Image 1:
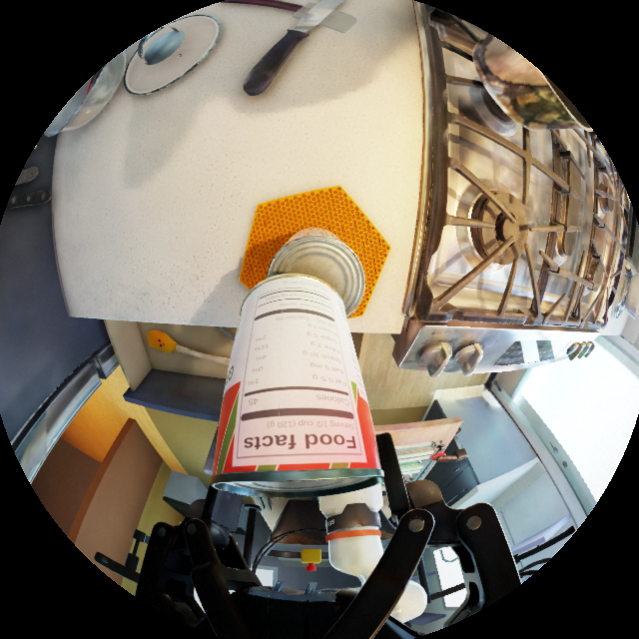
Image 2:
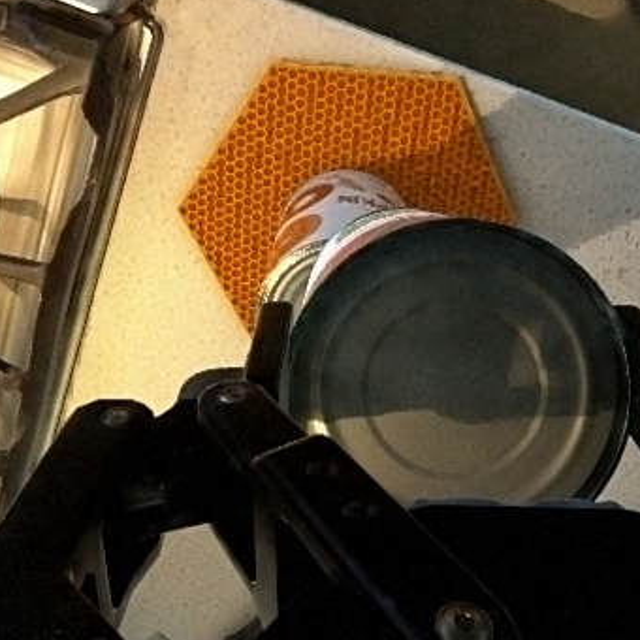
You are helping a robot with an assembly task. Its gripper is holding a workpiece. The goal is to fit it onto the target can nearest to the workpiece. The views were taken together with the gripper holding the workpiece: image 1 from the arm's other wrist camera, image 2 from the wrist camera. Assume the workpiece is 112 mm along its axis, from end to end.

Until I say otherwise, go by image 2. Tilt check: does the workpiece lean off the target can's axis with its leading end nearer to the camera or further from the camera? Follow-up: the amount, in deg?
15.9 degrees further
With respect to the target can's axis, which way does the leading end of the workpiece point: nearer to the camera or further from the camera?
further
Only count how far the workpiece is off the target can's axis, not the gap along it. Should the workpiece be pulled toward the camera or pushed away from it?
pushed
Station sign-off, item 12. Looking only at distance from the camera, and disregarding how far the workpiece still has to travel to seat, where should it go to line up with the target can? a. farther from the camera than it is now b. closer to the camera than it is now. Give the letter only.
a
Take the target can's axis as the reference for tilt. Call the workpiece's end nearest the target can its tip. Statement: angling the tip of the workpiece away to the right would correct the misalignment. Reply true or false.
true
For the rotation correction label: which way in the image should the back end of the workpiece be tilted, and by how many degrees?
Left, 2.5°
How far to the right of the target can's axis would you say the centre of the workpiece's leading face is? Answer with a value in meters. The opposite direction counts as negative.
+0.0231
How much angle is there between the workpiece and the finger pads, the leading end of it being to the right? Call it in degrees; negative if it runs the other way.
-0.4
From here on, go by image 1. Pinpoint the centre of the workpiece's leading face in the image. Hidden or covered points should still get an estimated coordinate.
(292,319)
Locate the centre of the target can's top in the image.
(315,285)
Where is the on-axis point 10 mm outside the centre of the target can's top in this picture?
(316,290)
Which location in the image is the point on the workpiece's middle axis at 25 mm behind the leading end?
(293,345)
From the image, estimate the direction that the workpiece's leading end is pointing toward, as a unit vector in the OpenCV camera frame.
[-0.09, -0.66, 0.74]
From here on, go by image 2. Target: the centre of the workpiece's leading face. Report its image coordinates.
(403,306)
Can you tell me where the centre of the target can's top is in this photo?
(345,325)
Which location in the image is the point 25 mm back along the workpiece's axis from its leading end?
(410,318)
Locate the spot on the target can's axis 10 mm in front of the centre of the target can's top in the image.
(344,337)
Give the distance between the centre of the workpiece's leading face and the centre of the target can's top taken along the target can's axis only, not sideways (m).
0.0129
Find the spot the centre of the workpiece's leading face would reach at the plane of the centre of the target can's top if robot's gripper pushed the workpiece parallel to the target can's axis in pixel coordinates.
(400,292)
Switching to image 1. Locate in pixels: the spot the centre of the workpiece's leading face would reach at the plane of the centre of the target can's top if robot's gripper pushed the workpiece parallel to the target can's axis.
(294,311)
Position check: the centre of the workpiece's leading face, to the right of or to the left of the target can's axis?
left
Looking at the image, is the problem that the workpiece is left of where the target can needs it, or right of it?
It's left of it.
